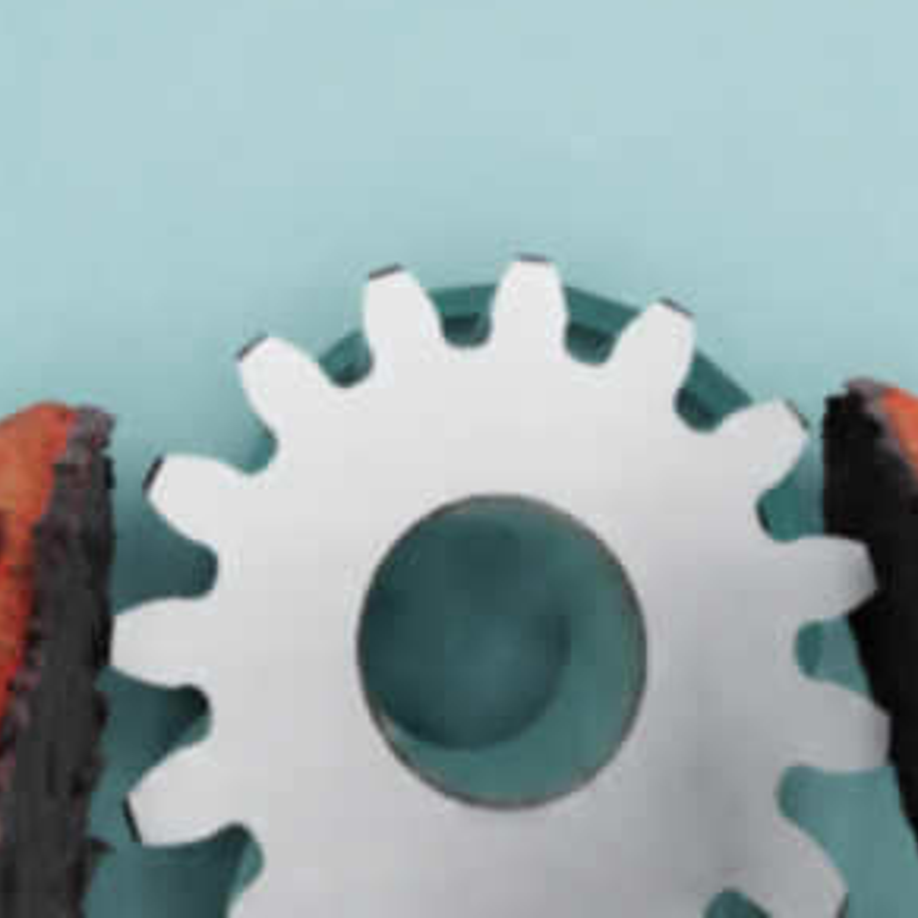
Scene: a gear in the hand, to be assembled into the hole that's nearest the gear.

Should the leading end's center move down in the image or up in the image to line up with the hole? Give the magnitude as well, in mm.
up, 3.4 mm
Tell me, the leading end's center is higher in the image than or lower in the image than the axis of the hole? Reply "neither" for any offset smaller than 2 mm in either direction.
lower
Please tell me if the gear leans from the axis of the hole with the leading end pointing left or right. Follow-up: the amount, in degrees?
left, 4°
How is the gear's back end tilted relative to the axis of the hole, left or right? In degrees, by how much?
right, 4°
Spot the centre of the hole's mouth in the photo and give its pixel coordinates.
(520, 577)
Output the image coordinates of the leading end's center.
(462, 630)
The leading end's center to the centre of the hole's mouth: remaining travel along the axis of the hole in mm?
Unclear from nearly end-on: about 0 to 9 mm. A look from the side would settle it.
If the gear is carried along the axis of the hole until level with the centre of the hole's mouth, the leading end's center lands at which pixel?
(461, 627)
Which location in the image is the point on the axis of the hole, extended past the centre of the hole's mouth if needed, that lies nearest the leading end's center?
(523, 578)
